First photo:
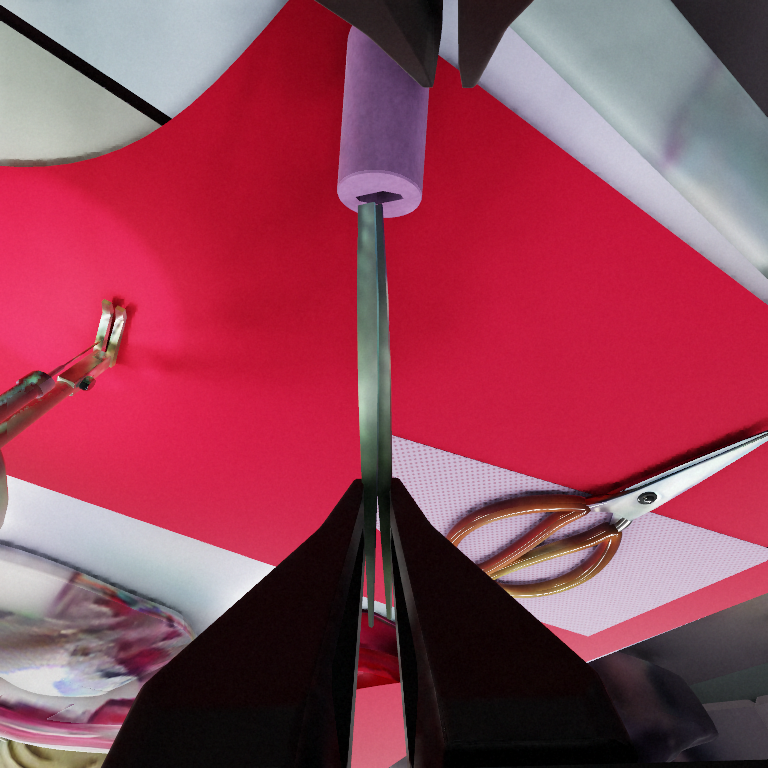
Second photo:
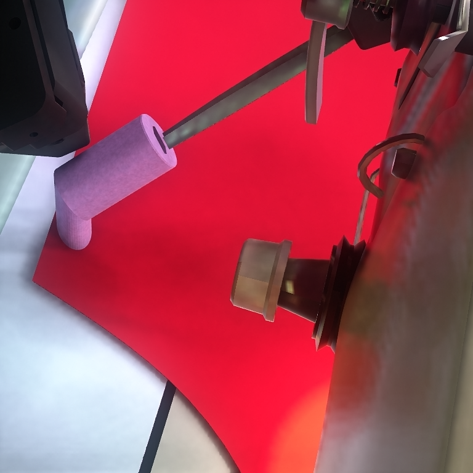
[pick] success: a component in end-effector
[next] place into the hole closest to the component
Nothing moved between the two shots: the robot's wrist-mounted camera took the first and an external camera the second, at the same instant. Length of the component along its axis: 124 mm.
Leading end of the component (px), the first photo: [370, 203]
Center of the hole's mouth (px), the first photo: [379, 197]
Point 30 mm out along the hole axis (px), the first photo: [372, 307]
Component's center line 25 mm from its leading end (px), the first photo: [372, 297]
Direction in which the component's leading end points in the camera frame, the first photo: [-0.02, -1.00, -0.10]
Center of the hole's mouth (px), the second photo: [159, 139]
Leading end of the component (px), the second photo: [165, 141]
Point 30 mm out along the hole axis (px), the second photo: [226, 98]
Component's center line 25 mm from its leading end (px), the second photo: [222, 106]
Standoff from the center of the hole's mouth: 2 mm
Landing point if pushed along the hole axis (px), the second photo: [160, 144]
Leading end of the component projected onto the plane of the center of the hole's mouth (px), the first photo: [370, 196]
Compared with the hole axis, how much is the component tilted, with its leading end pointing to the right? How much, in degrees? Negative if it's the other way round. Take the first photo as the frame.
-5
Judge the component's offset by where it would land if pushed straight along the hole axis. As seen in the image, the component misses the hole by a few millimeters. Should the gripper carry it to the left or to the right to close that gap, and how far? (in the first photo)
To the right, 2 mm
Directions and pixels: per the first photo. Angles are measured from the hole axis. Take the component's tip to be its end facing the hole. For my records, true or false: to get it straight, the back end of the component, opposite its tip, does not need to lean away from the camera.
True
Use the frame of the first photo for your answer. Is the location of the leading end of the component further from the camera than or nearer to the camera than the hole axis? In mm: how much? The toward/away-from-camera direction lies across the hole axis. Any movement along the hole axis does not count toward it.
0 mm
